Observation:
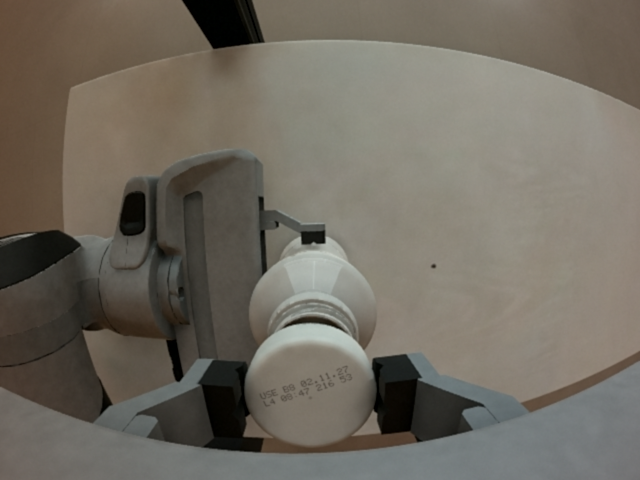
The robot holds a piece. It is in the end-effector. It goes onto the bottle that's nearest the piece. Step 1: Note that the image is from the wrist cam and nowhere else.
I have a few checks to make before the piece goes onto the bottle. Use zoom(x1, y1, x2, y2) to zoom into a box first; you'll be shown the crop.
zoom(220, 230, 440, 450)
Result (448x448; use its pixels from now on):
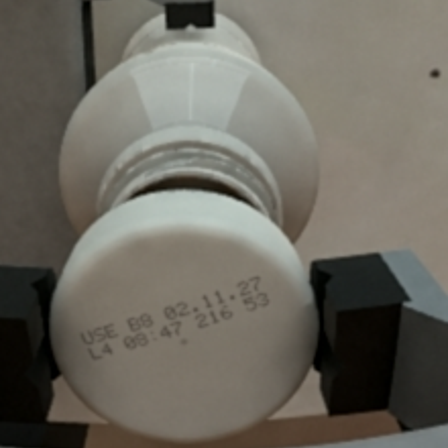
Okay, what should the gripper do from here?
Swing the piece's tail end 6° further from the camera, pivoting on its leading end. Shift the piece 2 mm further from the camera. Then guide it straight on.
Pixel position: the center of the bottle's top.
(188, 249)
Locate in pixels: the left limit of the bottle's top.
(101, 246)
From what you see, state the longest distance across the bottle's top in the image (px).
173
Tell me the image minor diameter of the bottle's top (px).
150
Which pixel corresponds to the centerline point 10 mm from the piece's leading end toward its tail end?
(184, 335)
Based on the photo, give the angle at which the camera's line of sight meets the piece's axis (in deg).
26
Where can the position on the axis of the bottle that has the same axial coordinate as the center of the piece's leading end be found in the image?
(187, 314)
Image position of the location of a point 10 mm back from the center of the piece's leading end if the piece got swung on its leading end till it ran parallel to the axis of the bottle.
(183, 340)
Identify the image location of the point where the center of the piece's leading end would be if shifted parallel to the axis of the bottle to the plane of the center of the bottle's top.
(185, 241)
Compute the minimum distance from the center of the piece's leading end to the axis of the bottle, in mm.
2
